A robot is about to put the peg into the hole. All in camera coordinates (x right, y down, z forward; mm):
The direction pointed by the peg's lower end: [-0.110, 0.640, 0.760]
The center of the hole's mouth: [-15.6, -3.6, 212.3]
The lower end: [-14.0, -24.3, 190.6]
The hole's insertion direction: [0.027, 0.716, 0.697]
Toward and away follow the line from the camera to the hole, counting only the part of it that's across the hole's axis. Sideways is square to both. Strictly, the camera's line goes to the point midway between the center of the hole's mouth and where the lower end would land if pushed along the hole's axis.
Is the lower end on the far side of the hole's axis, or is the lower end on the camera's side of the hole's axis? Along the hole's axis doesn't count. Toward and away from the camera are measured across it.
camera's side
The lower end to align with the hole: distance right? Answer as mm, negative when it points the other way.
-2.3
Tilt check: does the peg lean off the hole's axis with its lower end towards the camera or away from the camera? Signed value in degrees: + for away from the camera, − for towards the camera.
+7
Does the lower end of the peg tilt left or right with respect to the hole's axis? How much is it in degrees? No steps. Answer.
7 degrees left
